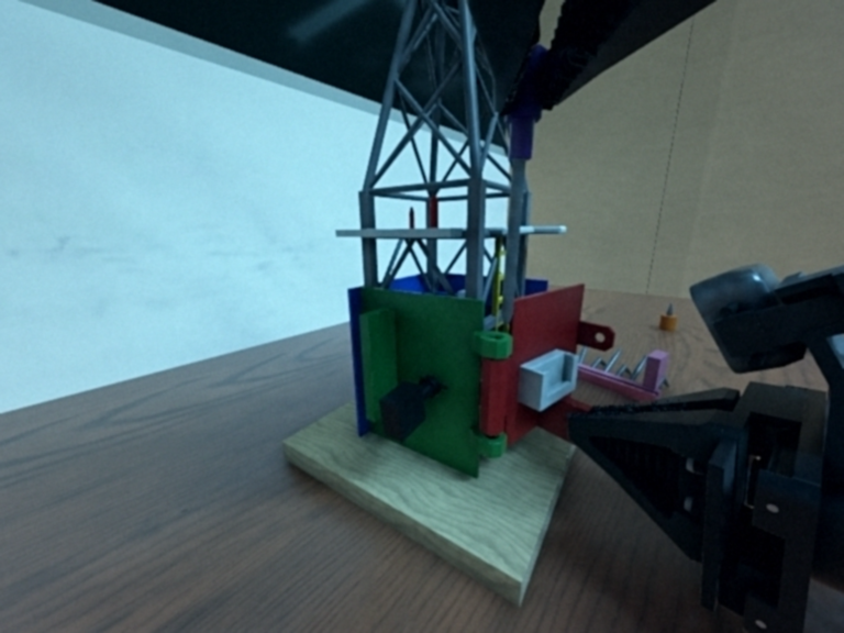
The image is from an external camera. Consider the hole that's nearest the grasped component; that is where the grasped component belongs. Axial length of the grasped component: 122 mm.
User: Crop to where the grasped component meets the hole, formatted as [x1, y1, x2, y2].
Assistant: [450, 250, 560, 360]
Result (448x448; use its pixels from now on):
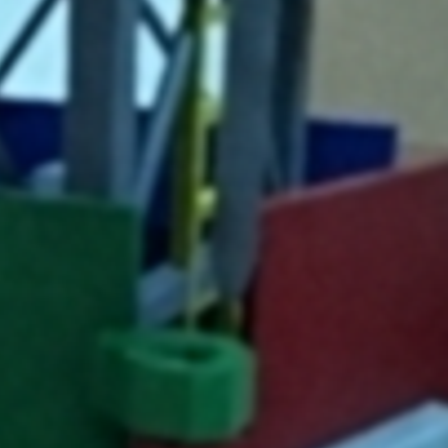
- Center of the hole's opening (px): [186, 350]
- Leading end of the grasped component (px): [228, 303]
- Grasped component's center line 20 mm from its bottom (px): [240, 153]
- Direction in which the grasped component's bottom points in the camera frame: [-0.01, 0.96, 0.27]
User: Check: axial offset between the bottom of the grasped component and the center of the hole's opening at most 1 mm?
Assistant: No
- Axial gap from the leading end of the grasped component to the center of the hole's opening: 7.8 mm
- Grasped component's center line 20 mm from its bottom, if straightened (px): [236, 153]
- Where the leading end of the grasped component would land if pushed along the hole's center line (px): [225, 359]
